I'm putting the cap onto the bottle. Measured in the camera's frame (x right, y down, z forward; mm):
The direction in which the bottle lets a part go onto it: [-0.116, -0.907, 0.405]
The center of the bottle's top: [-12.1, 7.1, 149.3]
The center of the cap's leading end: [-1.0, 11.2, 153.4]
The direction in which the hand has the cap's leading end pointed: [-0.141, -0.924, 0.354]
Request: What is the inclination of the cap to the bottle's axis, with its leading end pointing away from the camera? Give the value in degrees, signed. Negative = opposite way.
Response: -3
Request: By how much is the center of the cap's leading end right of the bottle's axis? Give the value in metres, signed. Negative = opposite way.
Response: +0.011
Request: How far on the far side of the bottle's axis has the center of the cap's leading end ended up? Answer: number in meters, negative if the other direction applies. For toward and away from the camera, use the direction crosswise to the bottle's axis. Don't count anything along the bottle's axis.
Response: +0.005
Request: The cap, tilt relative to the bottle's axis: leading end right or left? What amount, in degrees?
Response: 1 degree left
